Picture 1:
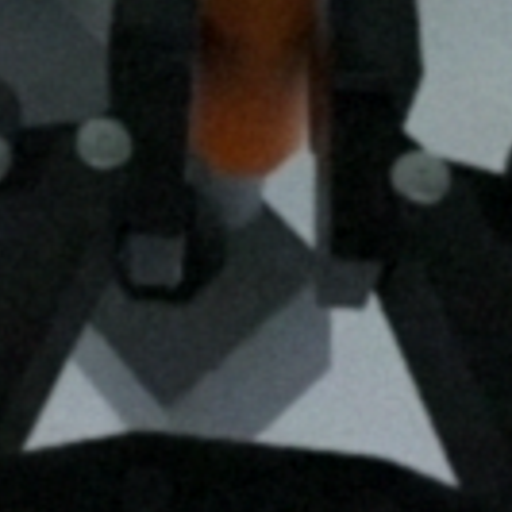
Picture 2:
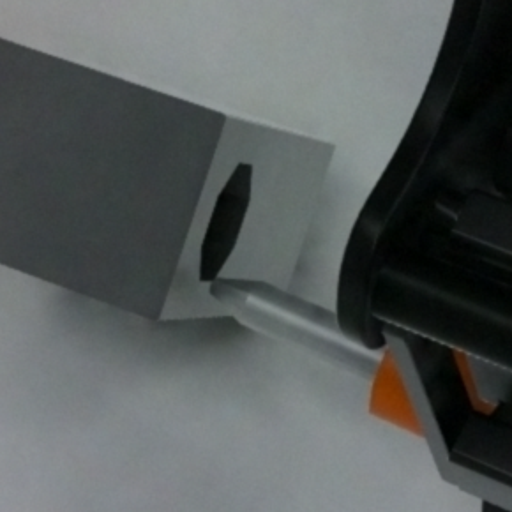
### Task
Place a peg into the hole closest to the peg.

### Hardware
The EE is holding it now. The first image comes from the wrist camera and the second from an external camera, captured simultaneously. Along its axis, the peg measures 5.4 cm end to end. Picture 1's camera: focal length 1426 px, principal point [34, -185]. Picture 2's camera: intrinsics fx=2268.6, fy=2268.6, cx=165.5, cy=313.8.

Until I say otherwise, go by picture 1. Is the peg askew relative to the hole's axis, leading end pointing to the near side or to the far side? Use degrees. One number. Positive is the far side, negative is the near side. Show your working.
If it were straight, the peg would be seen about 25° from end-on
It's seen about 25° from end-on
Its back end leans 25 - 25 = 0°
Answer: 0
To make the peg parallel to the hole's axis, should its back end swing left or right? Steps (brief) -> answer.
Leading end at [233, 221]
30 mm back along its center line: [245, 104]
If it were straight, that would be at [220, 102]
The difference has a component of 24.0 px right
At about 9.14 px/mm, that's 24.0 / 9.14 = 2.6 mm
Its back end leans asin(2.6 / 30) = 5° that way, so its leading end points left
Answer: left
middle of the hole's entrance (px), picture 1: [161, 239]
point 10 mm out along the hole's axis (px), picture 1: [154, 204]
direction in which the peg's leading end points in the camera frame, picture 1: [0.06, 0.65, 0.76]
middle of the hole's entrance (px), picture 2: [226, 222]
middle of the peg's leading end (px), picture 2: [212, 284]
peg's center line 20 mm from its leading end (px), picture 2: [349, 345]
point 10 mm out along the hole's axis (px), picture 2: [296, 247]
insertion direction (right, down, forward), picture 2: [-0.91, -0.33, 0.27]
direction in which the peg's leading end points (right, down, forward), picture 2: [-0.86, -0.39, 0.32]
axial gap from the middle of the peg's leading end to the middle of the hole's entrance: 2.2 mm
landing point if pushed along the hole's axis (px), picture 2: [196, 279]
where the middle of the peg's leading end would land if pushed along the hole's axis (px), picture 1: [234, 229]
